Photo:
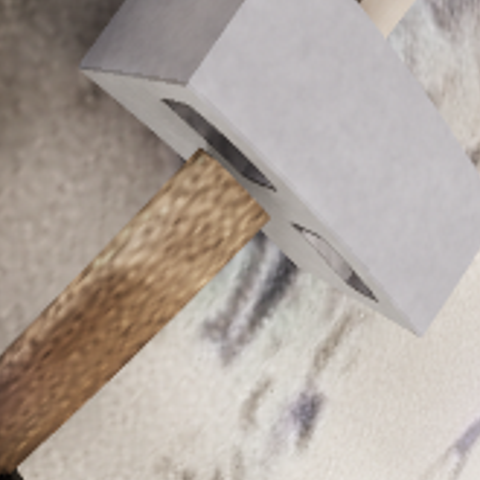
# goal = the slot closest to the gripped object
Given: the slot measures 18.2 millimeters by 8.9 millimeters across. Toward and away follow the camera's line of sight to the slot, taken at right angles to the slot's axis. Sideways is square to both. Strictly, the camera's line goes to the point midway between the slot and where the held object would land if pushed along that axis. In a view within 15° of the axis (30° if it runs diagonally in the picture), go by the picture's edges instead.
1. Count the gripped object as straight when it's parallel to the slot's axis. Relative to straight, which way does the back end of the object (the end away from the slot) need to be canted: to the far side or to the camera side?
Camera side

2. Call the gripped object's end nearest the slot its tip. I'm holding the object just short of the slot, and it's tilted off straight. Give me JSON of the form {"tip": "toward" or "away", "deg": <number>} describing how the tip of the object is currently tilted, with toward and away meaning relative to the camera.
{"tip": "toward", "deg": 9}

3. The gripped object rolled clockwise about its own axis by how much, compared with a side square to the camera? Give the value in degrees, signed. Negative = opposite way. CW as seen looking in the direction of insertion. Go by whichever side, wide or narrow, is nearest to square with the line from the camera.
30

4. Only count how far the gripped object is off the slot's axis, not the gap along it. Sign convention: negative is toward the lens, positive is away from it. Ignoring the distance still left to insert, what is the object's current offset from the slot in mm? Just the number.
5

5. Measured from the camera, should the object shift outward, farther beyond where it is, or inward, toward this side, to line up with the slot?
Inward

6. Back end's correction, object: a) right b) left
a

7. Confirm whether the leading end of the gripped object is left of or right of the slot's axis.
Right

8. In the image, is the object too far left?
No

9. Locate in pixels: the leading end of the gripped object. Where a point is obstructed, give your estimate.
x=237, y=182

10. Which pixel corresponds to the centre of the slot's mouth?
x=222, y=145

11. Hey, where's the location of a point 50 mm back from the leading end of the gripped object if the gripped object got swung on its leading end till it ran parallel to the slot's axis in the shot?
x=41, y=442

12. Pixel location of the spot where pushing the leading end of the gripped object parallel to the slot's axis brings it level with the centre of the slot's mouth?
x=245, y=170

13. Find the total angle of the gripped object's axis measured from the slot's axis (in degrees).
12°
